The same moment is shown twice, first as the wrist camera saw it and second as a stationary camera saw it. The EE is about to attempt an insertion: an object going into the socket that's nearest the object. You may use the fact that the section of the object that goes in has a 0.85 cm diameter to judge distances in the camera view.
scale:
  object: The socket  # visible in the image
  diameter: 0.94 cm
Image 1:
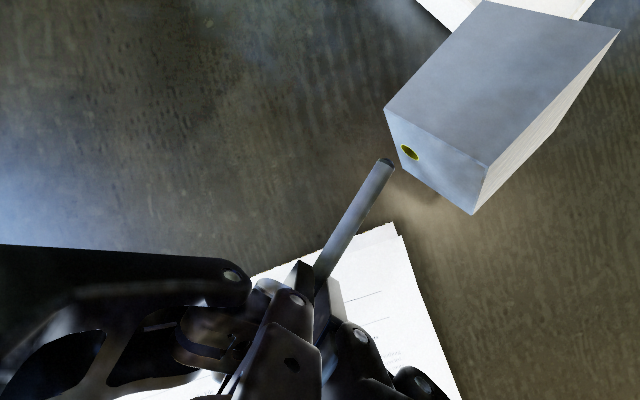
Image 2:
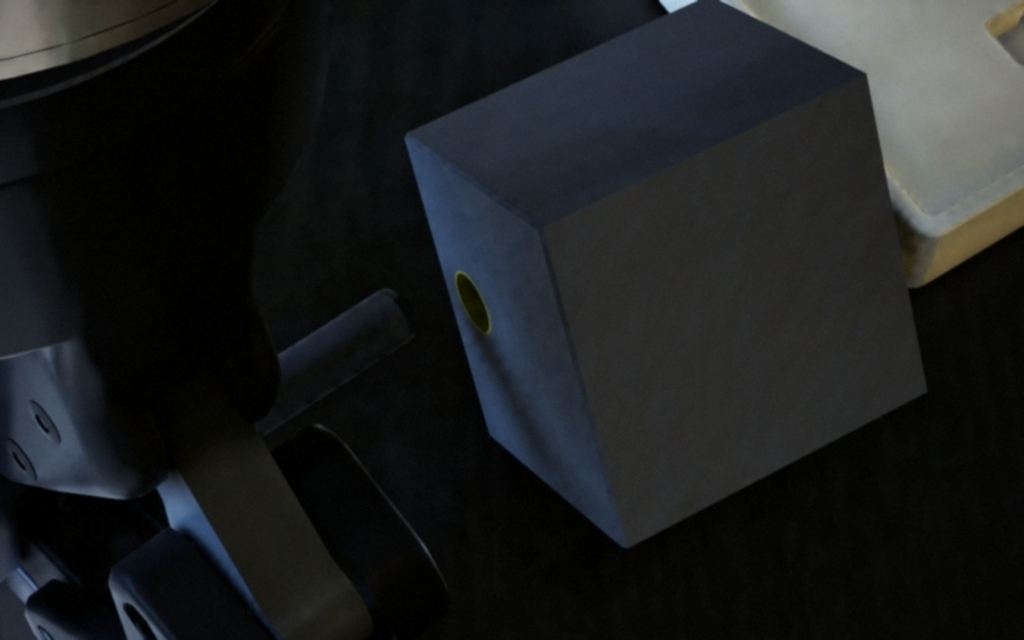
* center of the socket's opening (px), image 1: (409, 152)
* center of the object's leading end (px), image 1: (389, 159)
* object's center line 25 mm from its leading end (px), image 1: (359, 207)
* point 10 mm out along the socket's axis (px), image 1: (393, 169)
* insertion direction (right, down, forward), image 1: [0.68, -0.73, -0.05]
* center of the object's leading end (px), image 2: (409, 305)
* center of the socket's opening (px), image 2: (472, 302)
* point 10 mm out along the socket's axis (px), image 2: (412, 331)
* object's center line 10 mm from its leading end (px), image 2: (357, 339)
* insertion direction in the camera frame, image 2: [0.86, -0.42, 0.31]
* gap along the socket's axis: 8.0 mm
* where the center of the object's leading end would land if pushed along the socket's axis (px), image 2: (457, 282)
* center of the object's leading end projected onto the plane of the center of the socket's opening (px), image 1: (402, 146)

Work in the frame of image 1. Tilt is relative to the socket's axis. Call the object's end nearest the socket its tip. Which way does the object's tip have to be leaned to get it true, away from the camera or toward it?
Toward

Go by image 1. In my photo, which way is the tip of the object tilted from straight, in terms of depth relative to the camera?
Away from the camera
